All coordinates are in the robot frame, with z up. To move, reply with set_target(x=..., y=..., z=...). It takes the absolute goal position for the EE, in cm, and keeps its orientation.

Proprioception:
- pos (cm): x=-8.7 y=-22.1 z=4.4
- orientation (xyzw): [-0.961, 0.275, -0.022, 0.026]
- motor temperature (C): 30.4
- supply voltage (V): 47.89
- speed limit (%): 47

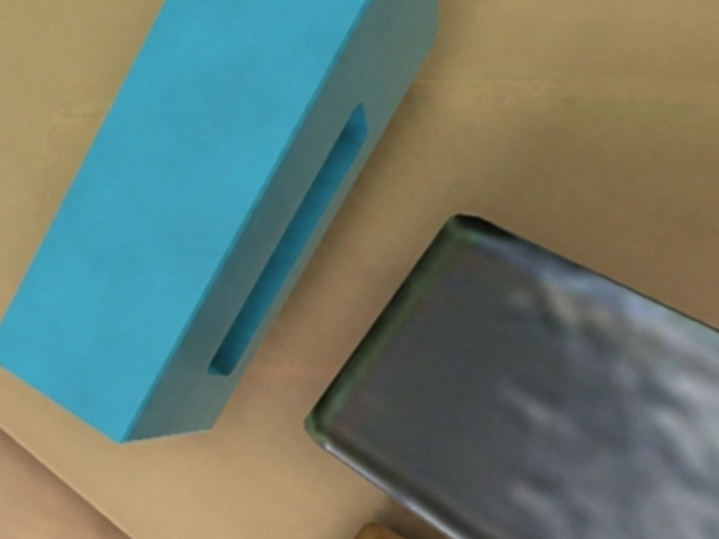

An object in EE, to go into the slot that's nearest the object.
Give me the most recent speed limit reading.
47%
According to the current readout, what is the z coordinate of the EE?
4.4
